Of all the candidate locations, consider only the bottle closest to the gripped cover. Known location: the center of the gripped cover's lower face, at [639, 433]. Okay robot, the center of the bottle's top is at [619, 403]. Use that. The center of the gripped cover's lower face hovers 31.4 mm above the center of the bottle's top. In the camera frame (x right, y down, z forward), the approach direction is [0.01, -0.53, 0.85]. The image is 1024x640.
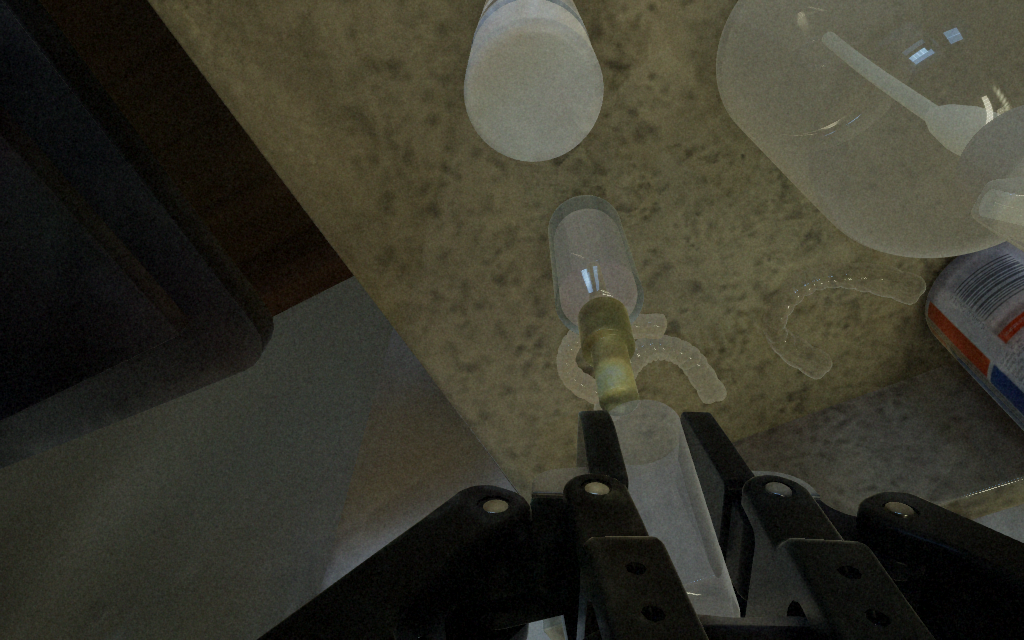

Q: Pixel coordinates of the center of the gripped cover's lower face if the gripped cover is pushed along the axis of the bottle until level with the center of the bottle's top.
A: [623, 360]
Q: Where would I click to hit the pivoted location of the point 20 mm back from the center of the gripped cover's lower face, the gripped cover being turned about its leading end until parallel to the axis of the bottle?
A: [652, 492]
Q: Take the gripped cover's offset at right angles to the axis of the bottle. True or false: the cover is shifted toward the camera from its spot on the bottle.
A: True
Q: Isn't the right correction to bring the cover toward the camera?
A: No
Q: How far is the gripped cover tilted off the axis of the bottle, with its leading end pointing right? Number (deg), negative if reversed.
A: -1
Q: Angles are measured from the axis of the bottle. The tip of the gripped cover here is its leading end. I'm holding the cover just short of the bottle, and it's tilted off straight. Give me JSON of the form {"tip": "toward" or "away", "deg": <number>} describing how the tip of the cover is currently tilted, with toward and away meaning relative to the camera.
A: {"tip": "away", "deg": 2}
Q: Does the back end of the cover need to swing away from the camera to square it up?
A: Yes
